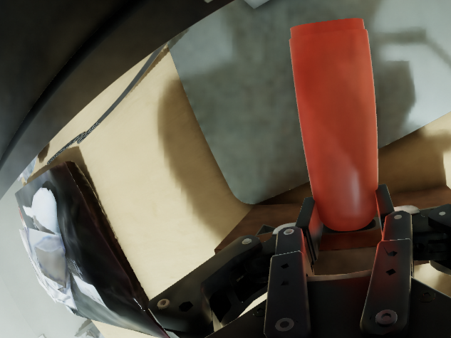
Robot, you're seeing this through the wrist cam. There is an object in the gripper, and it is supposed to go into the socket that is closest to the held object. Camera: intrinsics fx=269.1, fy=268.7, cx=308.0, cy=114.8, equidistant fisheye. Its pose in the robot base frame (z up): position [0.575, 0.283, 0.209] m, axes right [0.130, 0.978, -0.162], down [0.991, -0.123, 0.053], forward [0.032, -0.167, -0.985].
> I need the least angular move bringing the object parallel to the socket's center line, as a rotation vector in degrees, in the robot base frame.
[0, -3, 1]
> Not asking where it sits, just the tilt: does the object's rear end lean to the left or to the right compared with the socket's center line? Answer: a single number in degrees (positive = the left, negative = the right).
-1
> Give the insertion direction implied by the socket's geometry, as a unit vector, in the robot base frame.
[1.00, 0.00, 0.00]
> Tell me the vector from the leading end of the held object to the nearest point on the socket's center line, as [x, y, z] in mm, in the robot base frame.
[0.0, -0.8, -8.5]
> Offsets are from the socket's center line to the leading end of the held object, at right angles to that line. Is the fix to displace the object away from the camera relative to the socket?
Yes
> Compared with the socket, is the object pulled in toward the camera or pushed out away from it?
Pulled in
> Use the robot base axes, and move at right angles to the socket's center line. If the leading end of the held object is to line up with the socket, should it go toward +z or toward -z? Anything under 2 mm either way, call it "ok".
-z
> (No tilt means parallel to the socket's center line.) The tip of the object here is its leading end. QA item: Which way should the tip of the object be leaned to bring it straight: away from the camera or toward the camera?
The tip should be leaned 3° toward the camera.
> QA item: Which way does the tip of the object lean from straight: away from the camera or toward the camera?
The tip leans 3° away from the camera.
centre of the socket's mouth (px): (348,225)
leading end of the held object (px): (348,228)
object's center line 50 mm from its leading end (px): (341,149)
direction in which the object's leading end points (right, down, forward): [0.12, 0.99, 0.09]
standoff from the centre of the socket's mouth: 2 mm
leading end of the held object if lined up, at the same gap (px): (347,222)
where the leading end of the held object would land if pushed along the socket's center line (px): (349,231)
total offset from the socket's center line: 9 mm
